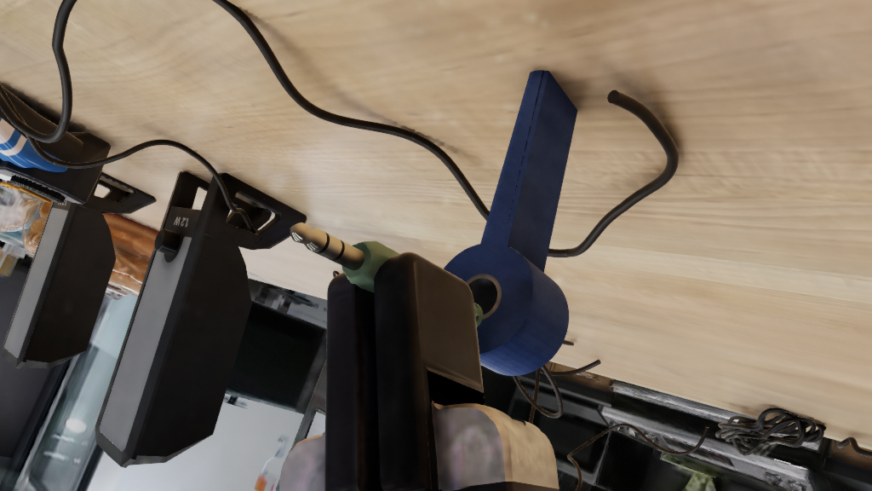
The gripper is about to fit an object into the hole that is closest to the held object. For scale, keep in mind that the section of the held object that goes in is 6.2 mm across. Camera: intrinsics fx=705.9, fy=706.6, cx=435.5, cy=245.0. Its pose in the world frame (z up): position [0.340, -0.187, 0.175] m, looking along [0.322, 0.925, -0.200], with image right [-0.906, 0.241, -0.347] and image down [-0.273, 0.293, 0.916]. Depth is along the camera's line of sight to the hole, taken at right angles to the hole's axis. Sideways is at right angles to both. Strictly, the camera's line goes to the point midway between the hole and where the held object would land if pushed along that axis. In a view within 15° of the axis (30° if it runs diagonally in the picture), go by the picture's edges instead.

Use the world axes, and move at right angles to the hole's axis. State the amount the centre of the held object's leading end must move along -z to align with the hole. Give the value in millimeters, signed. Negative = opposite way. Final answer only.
+4.9
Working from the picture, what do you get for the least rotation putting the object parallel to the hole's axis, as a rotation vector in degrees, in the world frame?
[2, 1, 0]
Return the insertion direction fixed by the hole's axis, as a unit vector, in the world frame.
[-0.33, 0.94, 0.00]
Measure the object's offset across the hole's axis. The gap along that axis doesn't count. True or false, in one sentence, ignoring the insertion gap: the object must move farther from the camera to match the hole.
True, it must move farther from the camera.
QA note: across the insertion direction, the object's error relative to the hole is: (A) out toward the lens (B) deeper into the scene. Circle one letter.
A
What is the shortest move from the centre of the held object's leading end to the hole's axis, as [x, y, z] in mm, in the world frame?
[1.7, 0.6, -4.9]
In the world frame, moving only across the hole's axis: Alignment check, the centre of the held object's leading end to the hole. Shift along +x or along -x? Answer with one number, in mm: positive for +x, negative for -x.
+1.7
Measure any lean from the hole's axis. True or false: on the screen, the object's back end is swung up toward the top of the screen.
False
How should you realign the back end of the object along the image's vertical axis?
Tilt it up
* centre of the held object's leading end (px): x=471, y=316
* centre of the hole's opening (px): x=479, y=297
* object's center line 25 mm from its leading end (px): x=398, y=280
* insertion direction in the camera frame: [0.53, 0.37, 0.77]
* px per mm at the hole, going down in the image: 4.8
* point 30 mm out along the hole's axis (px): x=397, y=243
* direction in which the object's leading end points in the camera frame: [0.55, 0.33, 0.77]
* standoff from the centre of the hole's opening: 3.2 mm
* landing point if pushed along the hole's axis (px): x=478, y=321
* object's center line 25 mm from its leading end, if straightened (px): x=401, y=275
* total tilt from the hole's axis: 3°
